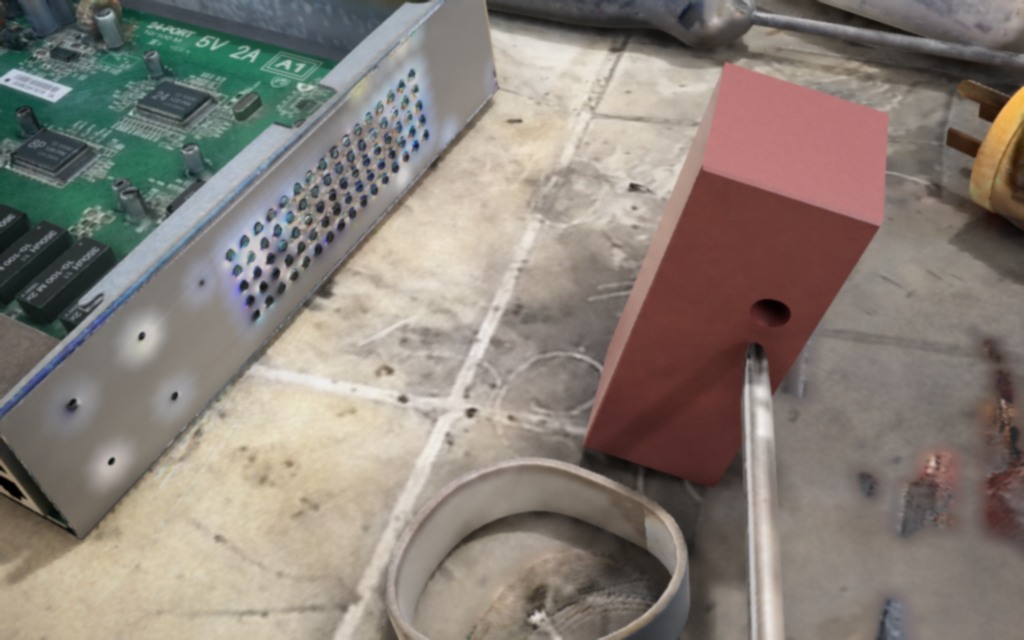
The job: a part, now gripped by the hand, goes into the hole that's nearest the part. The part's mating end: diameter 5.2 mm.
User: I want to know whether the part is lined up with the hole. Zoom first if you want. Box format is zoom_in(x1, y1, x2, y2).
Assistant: zoom_in(590, 260, 870, 540)
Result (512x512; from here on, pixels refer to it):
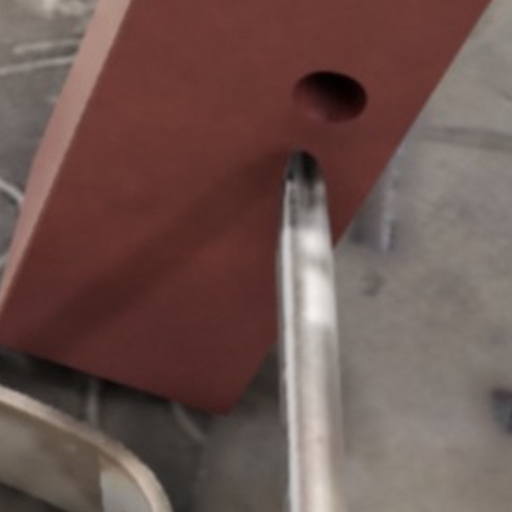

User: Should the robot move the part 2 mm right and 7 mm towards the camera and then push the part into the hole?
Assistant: Not yet. Tilt the part's back end 8° left and 2° towards the camera, pivoting on its leading end. Then make that move, and guide it straight in.

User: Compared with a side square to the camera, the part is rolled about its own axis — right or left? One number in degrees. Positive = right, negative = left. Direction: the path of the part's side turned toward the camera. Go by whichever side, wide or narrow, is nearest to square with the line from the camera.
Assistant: 15

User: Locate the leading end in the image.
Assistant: (300, 152)

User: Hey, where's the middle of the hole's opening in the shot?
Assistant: (329, 97)

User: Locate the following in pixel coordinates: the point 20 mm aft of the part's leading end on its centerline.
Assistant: (306, 321)

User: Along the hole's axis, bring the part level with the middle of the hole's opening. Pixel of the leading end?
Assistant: (301, 143)

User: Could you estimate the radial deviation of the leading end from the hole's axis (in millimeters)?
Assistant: 7 mm
